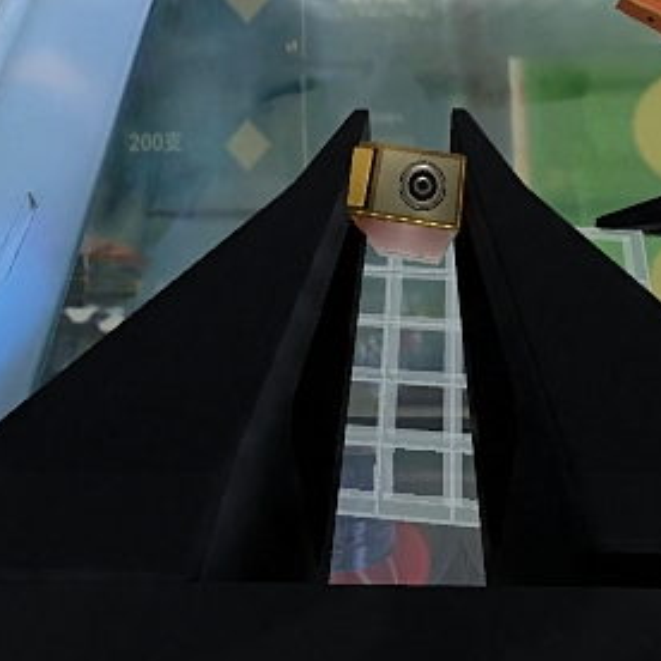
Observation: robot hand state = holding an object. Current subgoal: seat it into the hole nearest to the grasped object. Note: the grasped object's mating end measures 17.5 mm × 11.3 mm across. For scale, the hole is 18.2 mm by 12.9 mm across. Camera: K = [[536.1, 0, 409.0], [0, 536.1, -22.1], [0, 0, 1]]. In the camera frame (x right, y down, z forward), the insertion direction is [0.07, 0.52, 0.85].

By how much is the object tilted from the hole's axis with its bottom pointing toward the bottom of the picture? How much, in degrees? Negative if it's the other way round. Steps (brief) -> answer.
Bottom at x=411, y=238
50 mm back along its center line: x=409, y=212
If it were straight, that would be at x=394, y=210
The difference has a component of 2.0 px toward the bottom of the picture
At about 5.29 px/mm, that's 2.0 / 5.29 = 0.4 mm
Its back end leans asin(0.4 / 50) = 0° that way
Final answer: 0

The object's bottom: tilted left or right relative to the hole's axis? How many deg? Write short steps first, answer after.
Bottom at x=411, y=238
50 mm back along its center line: x=409, y=212
If it were straight, that would be at x=394, y=210
The difference has a component of 15.4 px right
At about 4.88 px/mm, that's 15.4 / 4.88 = 3.2 mm
Its back end leans asin(3.2 / 50) = 4° that way, so its bottom points left
Final answer: 4 degrees left

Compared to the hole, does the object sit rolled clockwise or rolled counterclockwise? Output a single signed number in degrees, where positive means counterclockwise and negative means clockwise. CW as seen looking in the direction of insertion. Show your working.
Across its bottom, its midline runs from x=380, y=233 to x=441, y=242
Matched to the hole, that would run from x=380, y=237 to x=442, y=239
So it's rolled about 6° clockwise
Final answer: -6

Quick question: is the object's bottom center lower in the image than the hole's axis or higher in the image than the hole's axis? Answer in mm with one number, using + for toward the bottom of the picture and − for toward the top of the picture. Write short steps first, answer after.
Bottom at x=411, y=238, hole at x=422, y=246
Gap along the axis ≈ 20.1 mm
Pushed straight in, it lands at x=415, y=245
Its miss has a component of 0.9 px toward the top of the picture
Scale that way ≈ 3.53 px/mm
Offset = 0.9 / 3.53 = 0.3 mm
Final answer: -0.3

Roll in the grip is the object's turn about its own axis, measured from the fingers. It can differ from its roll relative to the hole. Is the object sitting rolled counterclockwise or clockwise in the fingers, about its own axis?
clockwise
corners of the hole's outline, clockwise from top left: x=394, y=222, x=451, y=224, x=451, y=270, x=392, y=268
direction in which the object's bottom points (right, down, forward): [0.01, 0.52, 0.86]
